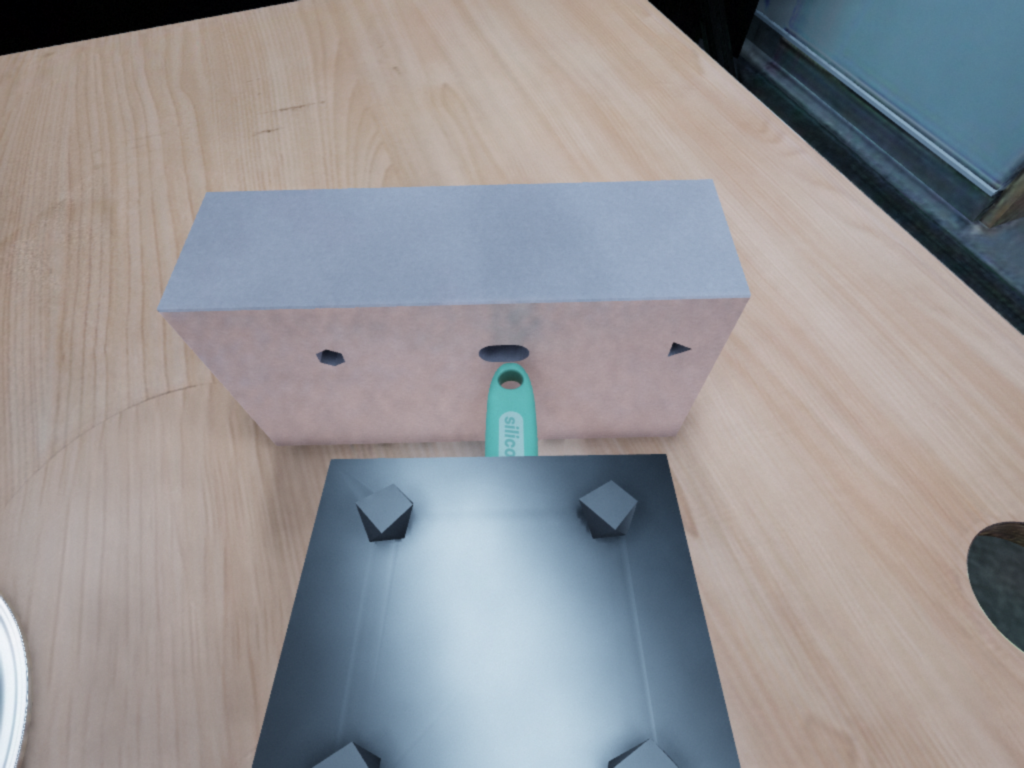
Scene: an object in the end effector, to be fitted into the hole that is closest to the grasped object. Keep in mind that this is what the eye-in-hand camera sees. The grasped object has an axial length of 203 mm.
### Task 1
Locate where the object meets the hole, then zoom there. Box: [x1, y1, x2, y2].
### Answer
[430, 330, 600, 500]
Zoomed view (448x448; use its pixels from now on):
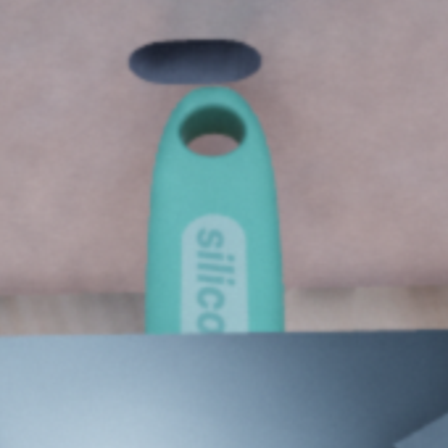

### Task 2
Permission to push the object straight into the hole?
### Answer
No. Tilt the object's back end 6 deg away from the camera, pivoting on its leading end. Move the object 0.002 m left and 0.003 m toward the camera. Then push it straight in.

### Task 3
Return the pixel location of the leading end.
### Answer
(212, 92)

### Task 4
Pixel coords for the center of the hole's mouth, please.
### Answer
(195, 62)

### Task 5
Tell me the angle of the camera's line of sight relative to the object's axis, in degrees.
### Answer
50 deg

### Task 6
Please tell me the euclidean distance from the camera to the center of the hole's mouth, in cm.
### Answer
17.1 cm

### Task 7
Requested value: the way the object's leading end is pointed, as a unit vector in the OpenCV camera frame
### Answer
[-0.01, -0.79, 0.61]

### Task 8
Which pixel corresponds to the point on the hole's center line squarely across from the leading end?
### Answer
(195, 80)

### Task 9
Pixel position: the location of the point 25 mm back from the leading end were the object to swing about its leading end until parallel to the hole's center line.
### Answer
(216, 280)

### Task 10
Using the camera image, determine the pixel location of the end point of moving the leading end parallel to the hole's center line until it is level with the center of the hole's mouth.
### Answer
(212, 75)
